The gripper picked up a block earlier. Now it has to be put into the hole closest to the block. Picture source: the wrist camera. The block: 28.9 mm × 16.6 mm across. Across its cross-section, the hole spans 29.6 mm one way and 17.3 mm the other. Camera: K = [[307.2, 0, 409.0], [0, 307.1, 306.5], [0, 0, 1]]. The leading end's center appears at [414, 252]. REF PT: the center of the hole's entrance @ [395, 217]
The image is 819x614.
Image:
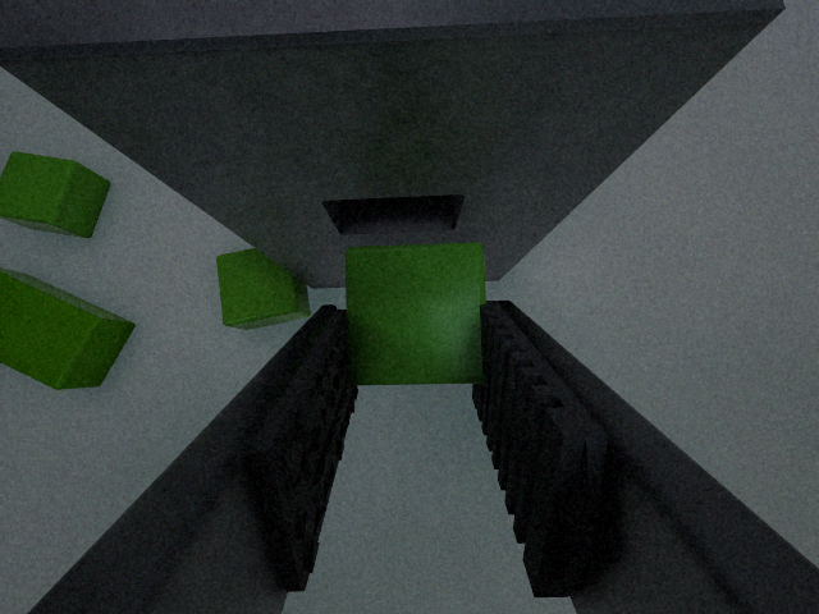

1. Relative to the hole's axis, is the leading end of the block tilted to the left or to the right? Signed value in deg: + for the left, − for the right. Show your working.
Leading end at [414, 252]
20 mm back along its center line: [417, 339]
If it were straight, that would be at [418, 339]
The difference has a component of 1.5 px to the left
At about 4.48 px/mm, that's 1.5 / 4.48 = 0.3 mm
Its back end leans asin(0.3 / 20) = 1° that way, so its leading end points to the right
=> -1
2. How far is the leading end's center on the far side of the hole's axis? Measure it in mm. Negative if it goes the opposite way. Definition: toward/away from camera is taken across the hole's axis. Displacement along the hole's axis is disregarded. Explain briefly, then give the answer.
Leading end at [414, 252], hole at [395, 217]
Gap along the axis ≈ 8.1 mm
Pushed straight in, it lands at [413, 219]
Its miss has a component of 3.0 px further from the camera
Scale that way ≈ 1.97 px/mm
Offset = 3.0 / 1.97 = 1.5 mm
=> 1.5
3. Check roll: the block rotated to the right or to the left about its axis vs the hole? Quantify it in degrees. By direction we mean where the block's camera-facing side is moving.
2° left
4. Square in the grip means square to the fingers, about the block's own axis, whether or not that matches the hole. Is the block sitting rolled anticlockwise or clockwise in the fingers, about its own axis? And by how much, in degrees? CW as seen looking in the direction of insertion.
2° anticlockwise
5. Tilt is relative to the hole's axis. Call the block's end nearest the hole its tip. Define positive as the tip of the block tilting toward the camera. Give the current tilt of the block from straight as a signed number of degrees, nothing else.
6
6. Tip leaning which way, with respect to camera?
Toward the camera.
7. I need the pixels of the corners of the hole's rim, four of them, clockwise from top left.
[320, 200], [465, 194], [454, 230], [340, 235]
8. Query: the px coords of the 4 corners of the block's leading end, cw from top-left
[343, 245], [485, 240], [471, 258], [360, 262]
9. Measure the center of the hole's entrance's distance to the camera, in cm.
7.4 cm
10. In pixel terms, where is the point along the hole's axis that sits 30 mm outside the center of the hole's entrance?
[400, 348]
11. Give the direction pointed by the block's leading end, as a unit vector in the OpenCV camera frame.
[-0.02, -1.00, 0.07]
